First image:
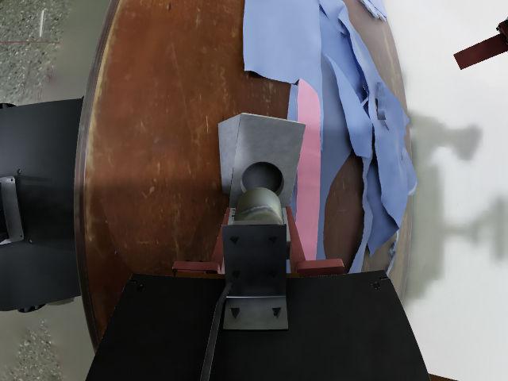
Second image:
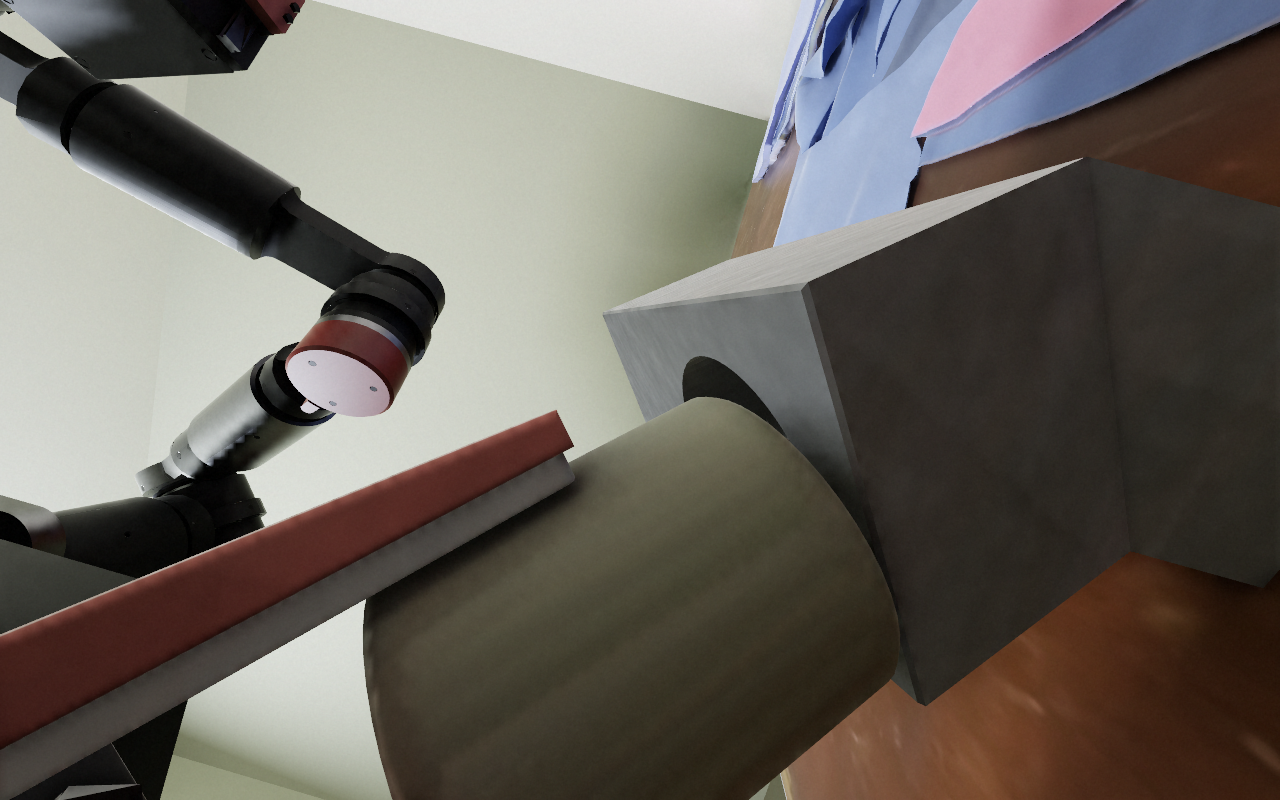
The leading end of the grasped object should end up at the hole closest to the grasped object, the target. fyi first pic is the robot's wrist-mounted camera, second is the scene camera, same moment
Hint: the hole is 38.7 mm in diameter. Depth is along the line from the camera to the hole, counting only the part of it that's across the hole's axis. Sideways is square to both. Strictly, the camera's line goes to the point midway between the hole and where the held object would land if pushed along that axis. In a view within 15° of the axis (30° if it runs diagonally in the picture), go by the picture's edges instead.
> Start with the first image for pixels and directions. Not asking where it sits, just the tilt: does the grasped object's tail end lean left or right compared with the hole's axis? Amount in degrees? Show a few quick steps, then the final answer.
Leading end at [259, 206]
20 mm back along its center line: [259, 217]
If it were straight, that would be at [259, 215]
The difference has a component of 0.4 px left
At about 1.22 px/mm, that's 0.4 / 1.22 = 0.3 mm
Its tail end leans asin(0.3 / 20) = 1° that way, so its leading end points right
Answer: left, 1°
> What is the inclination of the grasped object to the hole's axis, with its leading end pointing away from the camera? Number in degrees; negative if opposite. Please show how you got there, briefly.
If it were straight, the grasped object would be seen about 23° from end-on
It's seen about 26° from end-on
Its tail end leans 26 - 23 = 3° away from the camera, so its leading end points toward the camera
Answer: -3
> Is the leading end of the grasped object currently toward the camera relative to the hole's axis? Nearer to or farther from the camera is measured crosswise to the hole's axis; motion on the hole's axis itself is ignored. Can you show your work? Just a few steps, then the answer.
The first image: leading end at [259, 206], hole at [262, 182]
The second image: leading end at [771, 527], hole at [740, 460]
Let g be the gap along the axis, d the offset away from the first image's camera, and s the offset to the right in the first image
s ≈ -3.7 mm
In the first image it looks 20.7 mm out along the axis: 0.3 g + 0.95 d + 0.03 s = 20.7
In the second image it looks 0.8 mm out along the axis: 0.94 g - 0.33 d - 0.1 s = 0.8
Solving: g = 7.3 mm, d = 19.6 mm
Answer: no
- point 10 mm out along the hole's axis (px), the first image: [262, 186]
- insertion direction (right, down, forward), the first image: [0.01, -0.32, 0.95]
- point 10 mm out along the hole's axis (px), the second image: [690, 487]
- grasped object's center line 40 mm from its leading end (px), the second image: [467, 723]
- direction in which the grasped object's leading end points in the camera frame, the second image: [0.86, -0.43, 0.28]
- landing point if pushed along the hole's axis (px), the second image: [818, 499]
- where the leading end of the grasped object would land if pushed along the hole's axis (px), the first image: [259, 203]
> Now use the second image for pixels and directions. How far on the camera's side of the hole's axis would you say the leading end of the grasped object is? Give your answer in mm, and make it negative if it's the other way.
17.0
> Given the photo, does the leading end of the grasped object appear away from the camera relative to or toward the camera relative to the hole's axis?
toward
